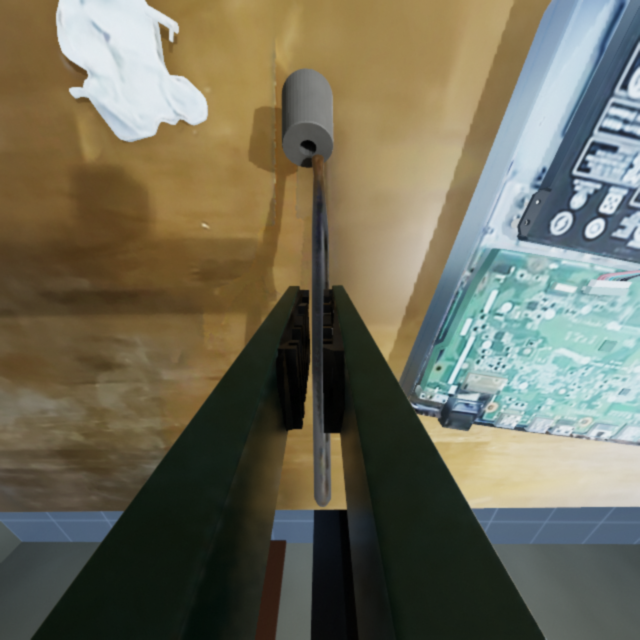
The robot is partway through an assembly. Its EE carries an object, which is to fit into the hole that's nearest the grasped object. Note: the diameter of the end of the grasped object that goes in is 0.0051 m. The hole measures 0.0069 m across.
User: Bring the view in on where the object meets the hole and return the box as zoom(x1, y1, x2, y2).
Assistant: zoom(250, 100, 380, 230)
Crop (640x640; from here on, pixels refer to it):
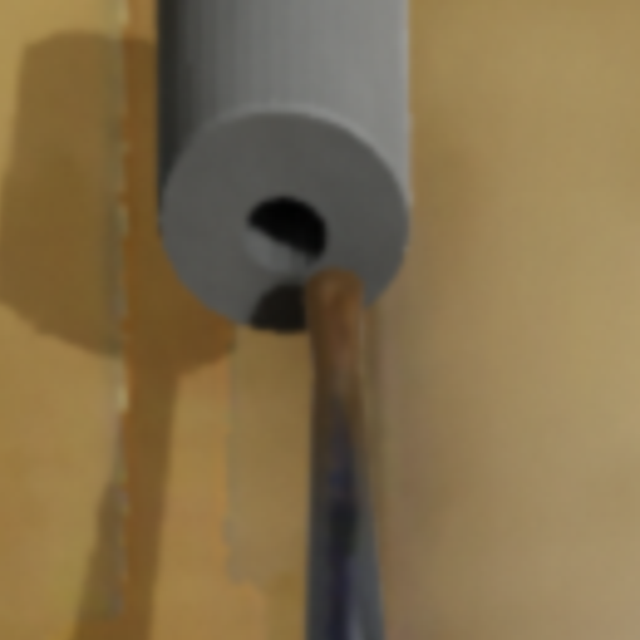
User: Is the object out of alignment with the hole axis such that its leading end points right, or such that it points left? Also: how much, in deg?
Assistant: 0 deg
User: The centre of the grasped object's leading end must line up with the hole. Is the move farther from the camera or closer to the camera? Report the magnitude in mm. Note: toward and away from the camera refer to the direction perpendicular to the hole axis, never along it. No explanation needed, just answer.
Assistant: 2.2 mm closer
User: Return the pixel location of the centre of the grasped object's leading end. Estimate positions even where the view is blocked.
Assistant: (333, 292)
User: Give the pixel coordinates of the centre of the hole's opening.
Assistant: (285, 236)
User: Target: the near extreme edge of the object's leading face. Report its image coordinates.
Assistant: (334, 267)
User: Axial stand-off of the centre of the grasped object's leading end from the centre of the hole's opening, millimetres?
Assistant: 2.8 mm
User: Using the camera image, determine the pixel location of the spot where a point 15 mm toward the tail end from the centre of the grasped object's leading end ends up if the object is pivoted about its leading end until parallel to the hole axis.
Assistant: (335, 466)
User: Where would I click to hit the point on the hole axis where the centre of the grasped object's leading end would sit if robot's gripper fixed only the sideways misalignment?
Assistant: (285, 269)
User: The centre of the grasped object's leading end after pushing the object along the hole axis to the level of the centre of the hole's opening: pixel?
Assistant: (333, 260)
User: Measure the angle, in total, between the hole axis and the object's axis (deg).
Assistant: 1
